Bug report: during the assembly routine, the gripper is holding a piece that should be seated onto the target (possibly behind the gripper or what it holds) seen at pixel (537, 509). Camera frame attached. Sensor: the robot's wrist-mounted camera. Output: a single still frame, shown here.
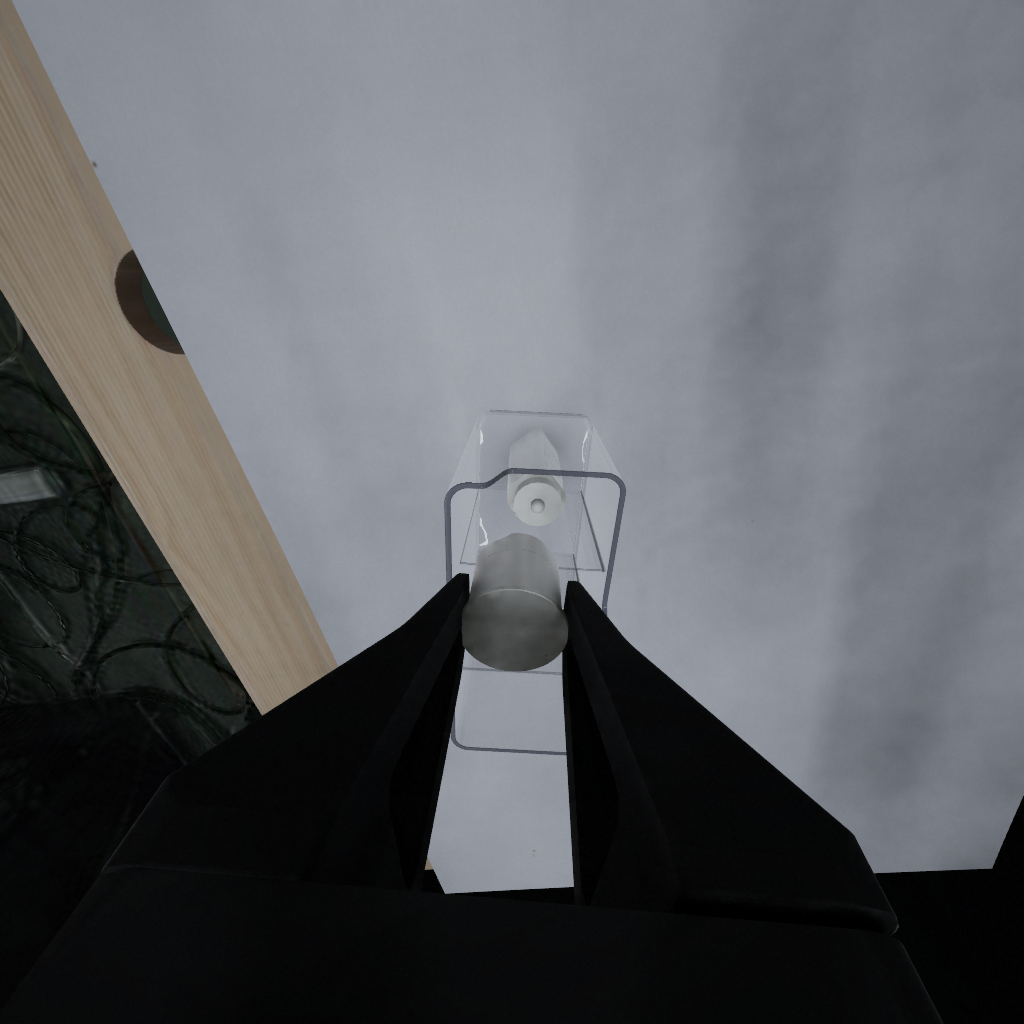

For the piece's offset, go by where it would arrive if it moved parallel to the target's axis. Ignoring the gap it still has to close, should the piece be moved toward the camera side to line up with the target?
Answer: No
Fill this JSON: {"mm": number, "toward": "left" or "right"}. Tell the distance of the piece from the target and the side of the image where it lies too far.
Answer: {"mm": 6.9, "toward": "left"}
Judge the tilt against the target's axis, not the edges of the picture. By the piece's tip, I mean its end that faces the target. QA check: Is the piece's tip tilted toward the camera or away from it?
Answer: The tip is tilted 3° toward the camera.
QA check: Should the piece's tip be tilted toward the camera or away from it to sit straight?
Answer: The tip should be tilted 3° away from the camera.
